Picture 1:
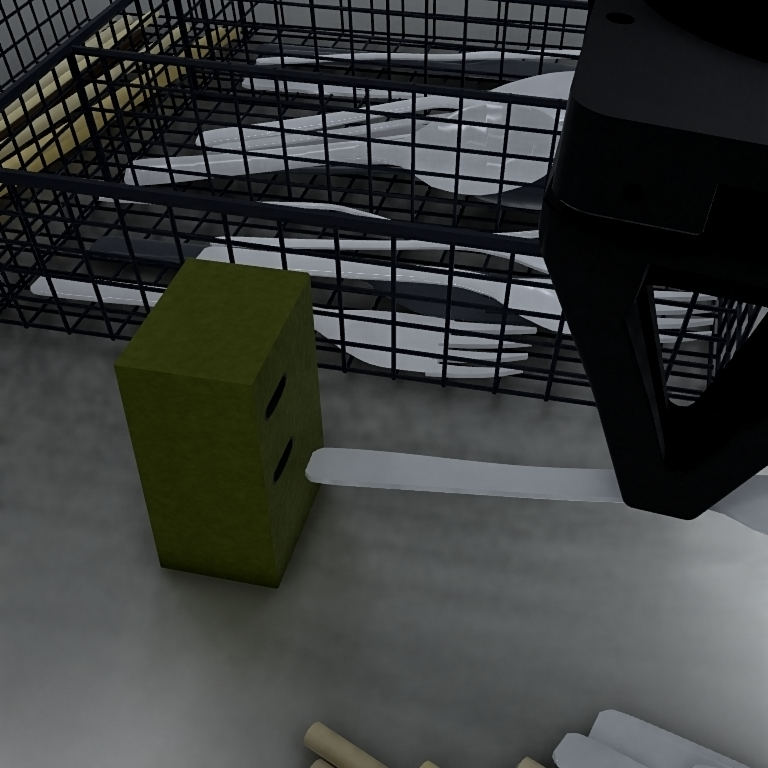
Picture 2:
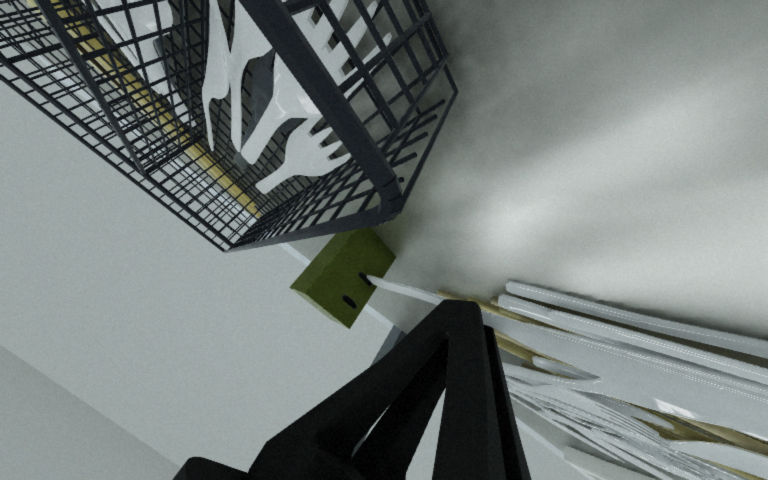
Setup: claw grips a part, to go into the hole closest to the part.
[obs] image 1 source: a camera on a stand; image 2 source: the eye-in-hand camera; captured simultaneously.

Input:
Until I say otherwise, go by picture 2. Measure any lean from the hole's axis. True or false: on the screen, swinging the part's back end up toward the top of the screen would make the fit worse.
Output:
False
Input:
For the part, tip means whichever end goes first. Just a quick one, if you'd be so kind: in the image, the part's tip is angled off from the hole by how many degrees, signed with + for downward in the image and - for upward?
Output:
-6°
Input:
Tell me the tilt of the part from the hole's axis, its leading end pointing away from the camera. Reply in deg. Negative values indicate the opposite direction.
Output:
+3
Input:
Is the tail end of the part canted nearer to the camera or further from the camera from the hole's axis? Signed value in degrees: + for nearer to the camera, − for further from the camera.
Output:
+3
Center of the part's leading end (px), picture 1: (309, 463)
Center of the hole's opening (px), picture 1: (283, 461)
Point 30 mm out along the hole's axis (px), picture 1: (414, 482)
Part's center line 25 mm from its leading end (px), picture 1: (418, 471)
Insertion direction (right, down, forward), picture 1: [-0.97, -0.14, 0.20]
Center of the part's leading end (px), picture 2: (370, 279)
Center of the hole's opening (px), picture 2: (365, 278)
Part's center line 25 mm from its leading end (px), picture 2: (392, 287)
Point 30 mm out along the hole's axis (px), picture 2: (394, 283)
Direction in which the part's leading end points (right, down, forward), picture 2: [-0.56, -0.04, 0.83]
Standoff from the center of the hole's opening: 6.0 mm
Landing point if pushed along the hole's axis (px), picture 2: (365, 278)
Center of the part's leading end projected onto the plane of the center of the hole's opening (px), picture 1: (283, 459)
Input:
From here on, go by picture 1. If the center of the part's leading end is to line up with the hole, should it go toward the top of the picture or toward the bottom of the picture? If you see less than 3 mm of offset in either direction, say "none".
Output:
none
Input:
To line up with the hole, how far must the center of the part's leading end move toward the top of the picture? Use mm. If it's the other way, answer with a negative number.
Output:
-0.4
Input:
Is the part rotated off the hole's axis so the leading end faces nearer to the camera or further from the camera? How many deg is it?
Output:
5 degrees further
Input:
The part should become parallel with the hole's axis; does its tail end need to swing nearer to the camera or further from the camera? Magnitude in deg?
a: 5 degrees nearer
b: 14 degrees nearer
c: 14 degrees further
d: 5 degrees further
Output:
d
